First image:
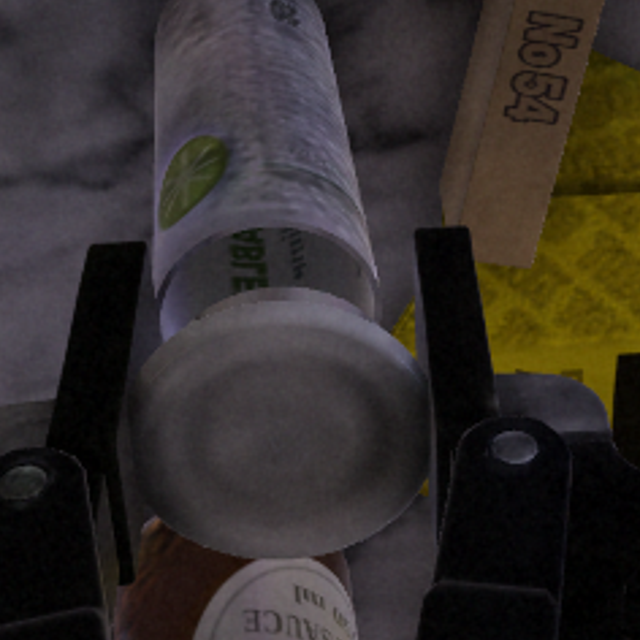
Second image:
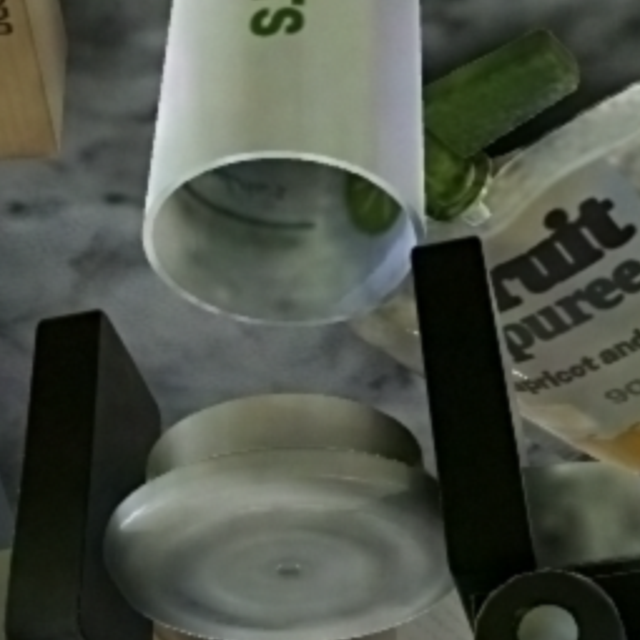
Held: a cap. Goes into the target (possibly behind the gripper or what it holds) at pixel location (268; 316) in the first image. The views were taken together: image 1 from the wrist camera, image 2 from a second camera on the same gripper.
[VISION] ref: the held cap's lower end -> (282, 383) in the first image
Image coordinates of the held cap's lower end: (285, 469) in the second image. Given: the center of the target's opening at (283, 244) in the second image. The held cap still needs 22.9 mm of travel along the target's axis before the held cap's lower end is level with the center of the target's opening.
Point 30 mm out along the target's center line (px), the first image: (283, 470)
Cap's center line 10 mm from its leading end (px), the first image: (281, 440)
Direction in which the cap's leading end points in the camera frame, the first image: [-0.09, -0.46, 0.88]
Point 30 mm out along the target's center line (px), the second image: (271, 499)
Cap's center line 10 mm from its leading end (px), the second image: (288, 561)
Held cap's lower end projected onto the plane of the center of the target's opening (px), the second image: (292, 284)
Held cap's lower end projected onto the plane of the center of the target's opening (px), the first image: (271, 272)
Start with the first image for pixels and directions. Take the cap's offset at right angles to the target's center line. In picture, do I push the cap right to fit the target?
No
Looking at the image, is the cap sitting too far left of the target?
No
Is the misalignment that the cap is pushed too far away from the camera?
No
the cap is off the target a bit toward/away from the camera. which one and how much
toward, 6.9 mm
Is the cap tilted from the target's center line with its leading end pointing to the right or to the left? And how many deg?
4.3 degrees right
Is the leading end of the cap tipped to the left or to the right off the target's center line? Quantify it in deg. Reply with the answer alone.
4.3 degrees right
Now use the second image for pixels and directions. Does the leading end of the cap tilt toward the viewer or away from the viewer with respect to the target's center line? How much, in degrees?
1.0 degrees away
